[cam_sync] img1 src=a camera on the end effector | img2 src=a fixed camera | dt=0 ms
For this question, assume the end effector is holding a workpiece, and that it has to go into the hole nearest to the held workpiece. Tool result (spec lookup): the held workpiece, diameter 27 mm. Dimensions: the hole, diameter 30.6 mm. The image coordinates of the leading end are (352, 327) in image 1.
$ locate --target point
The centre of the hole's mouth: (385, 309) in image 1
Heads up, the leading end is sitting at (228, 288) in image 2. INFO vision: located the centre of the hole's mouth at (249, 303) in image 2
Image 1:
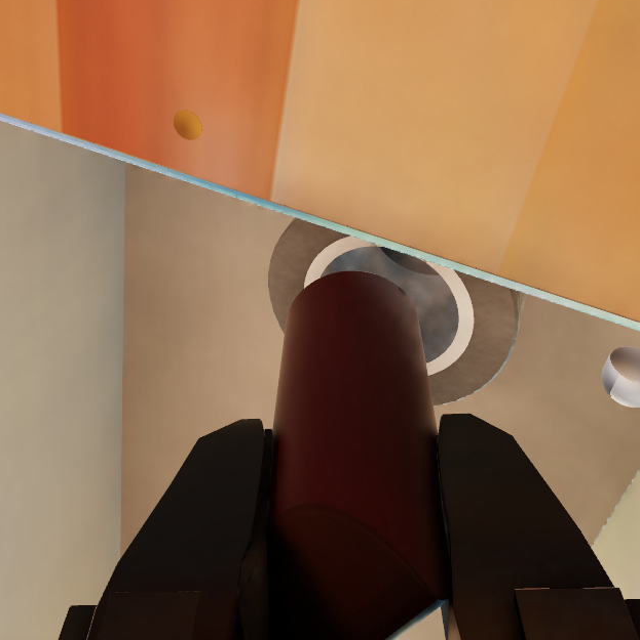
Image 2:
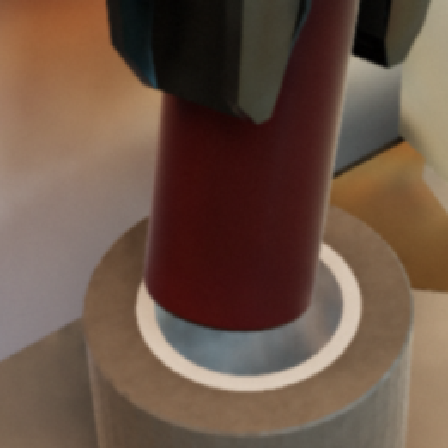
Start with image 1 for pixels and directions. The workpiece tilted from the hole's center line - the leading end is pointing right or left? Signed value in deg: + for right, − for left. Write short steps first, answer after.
Leading end at (352, 327)
50 mm back along its center line: (355, 505)
If it were straight, that would be at (254, 514)
The difference has a component of 85.8 px right
At about 6.73 px/mm, that's 85.8 / 6.73 = 12.7 mm
Its rear end leans asin(12.7 / 50) = 15° that way, so its leading end points left
Final answer: -15
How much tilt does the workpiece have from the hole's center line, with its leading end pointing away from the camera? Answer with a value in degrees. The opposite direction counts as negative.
12
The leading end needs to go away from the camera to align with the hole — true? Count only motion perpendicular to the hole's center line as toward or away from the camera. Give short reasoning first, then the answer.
Image 1: leading end at (352, 327), hole at (385, 309)
Image 2: leading end at (228, 288), hole at (249, 303)
Let g be the gap along the axis, d the offset away from image 1's camera, and s the offset to the right in image 1
s ≈ -4.5 mm
In image 1 it looks 6.3 mm out along the axis: 0.62 g + 0.79 d + 0.02 s = 6.3
In image 2 it looks 2.5 mm out along the axis: 0.66 g - 0.67 d + 0.33 s = 2.5
Solving: g = 7.9 mm, d = 1.9 mm
Final answer: no
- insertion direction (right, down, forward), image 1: [0.36, -0.52, 0.78]
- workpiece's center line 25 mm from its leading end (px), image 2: (246, 147)
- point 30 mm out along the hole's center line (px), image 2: (245, 171)
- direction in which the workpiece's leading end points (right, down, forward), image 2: [-0.16, 0.85, 0.50]
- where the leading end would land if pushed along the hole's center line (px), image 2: (230, 321)
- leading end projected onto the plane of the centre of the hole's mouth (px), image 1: (363, 306)
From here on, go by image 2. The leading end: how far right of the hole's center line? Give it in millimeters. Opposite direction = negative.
-3.2
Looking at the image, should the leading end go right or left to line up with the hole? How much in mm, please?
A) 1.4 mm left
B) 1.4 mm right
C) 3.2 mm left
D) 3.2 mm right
D
